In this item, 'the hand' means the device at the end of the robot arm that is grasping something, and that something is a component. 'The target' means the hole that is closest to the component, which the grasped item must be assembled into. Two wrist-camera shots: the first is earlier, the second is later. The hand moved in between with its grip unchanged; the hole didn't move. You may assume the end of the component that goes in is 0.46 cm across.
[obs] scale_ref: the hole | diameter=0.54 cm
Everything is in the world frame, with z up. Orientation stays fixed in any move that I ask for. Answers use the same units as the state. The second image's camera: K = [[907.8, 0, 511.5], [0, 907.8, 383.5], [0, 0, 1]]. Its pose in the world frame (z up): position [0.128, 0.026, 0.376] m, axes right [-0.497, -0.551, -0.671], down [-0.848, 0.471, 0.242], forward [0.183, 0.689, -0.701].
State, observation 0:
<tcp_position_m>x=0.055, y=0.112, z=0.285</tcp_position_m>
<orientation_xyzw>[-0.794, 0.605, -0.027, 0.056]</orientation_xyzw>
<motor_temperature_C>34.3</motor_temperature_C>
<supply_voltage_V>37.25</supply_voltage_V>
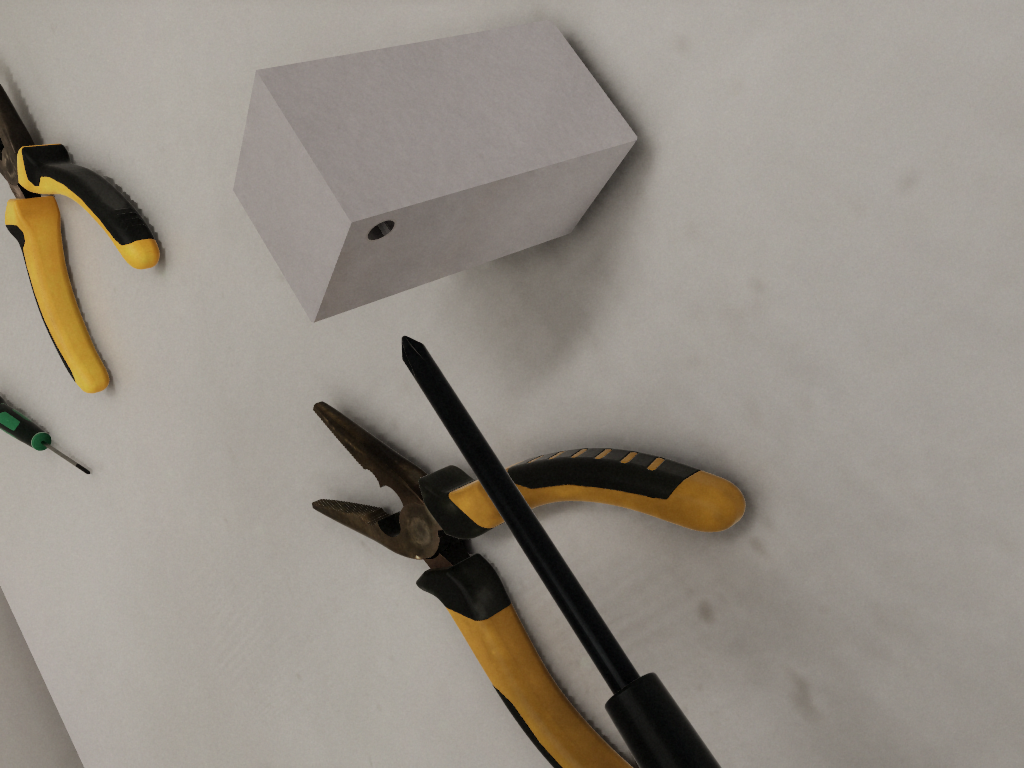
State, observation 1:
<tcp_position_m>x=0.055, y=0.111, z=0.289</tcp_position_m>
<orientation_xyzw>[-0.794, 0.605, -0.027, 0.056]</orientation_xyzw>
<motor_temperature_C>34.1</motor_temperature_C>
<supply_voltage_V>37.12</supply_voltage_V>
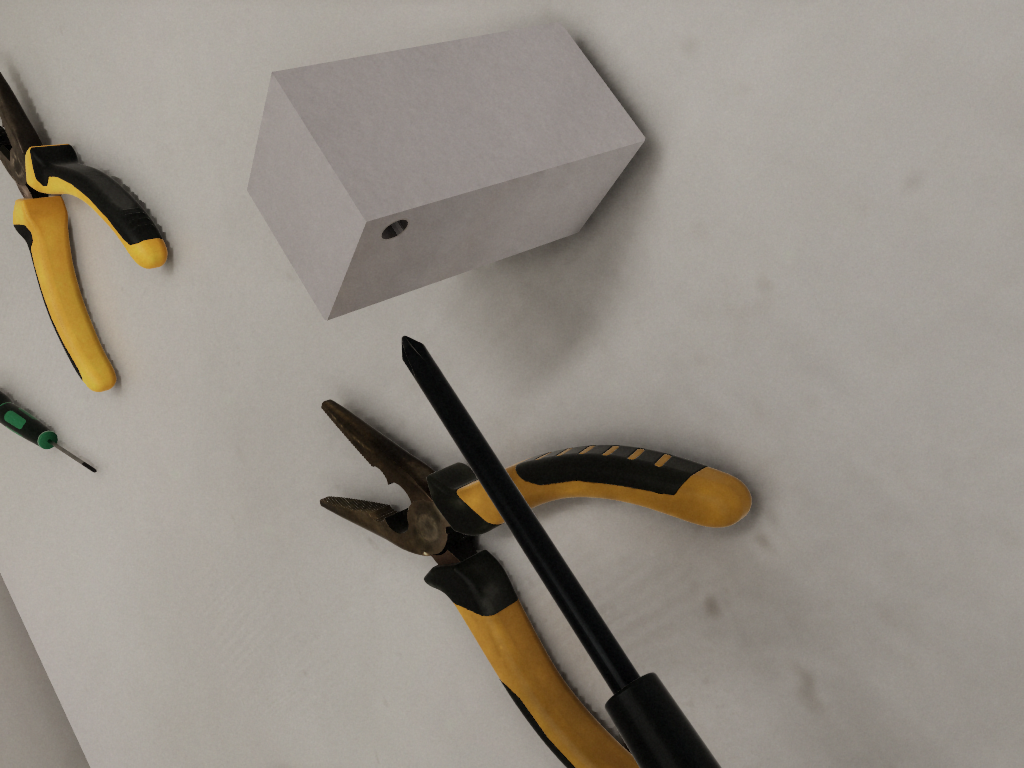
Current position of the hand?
x=0.055, y=0.111, z=0.289
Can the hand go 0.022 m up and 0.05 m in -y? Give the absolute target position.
x=0.055, y=0.061, z=0.311
